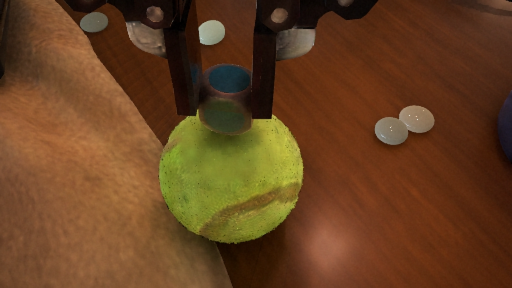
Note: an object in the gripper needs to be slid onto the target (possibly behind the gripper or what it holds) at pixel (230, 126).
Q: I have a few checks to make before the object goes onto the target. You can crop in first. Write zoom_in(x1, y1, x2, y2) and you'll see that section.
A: zoom_in(160, 60, 260, 160)
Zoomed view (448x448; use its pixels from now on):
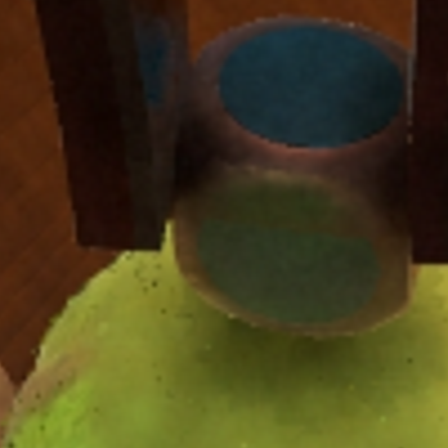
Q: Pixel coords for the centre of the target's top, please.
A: (314, 298)
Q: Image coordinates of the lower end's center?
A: (308, 259)
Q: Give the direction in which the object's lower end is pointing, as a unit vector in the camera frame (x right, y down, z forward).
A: [-0.01, 0.63, 0.78]
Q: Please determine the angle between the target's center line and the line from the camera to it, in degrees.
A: 41
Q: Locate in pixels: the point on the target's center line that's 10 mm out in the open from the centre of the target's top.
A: (313, 221)
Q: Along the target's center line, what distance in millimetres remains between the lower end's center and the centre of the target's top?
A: 5.2 mm
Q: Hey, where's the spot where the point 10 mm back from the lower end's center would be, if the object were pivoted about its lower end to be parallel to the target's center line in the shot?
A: (305, 179)
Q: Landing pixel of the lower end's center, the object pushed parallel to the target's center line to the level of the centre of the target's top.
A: (309, 298)
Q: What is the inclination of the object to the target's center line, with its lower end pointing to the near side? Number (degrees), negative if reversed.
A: 0
